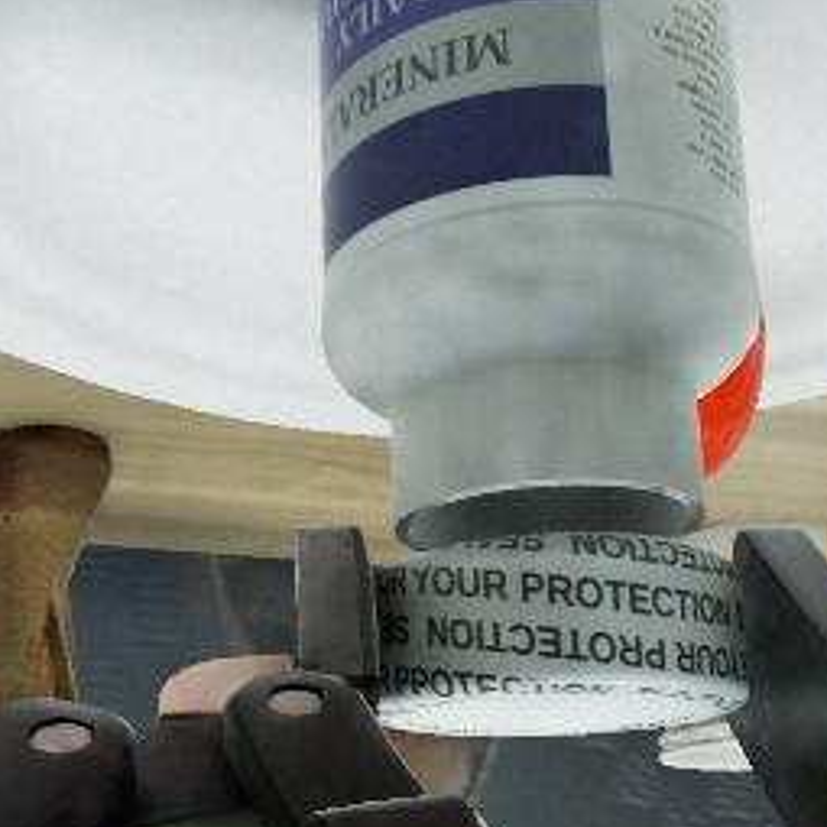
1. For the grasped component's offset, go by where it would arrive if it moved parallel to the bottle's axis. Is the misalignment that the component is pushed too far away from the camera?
Yes
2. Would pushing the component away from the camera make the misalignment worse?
Yes
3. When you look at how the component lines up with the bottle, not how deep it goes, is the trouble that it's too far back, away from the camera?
Yes
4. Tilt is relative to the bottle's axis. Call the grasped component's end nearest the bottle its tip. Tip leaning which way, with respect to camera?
Toward the camera.
